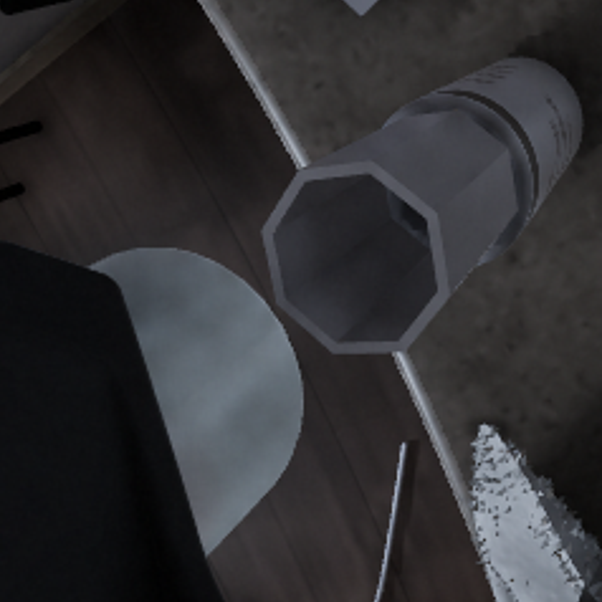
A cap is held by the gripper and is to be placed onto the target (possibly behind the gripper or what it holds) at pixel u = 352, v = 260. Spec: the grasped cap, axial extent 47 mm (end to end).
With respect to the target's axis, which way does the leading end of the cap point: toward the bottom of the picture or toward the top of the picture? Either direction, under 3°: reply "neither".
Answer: neither

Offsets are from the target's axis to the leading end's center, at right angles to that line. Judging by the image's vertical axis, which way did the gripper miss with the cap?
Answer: Down

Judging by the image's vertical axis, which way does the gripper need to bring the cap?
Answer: Up

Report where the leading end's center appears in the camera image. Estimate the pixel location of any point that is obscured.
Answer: [182, 377]

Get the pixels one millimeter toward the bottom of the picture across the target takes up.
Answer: 7.9

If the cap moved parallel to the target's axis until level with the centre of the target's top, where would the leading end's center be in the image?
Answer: [273, 309]

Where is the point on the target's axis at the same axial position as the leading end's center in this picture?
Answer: [272, 325]
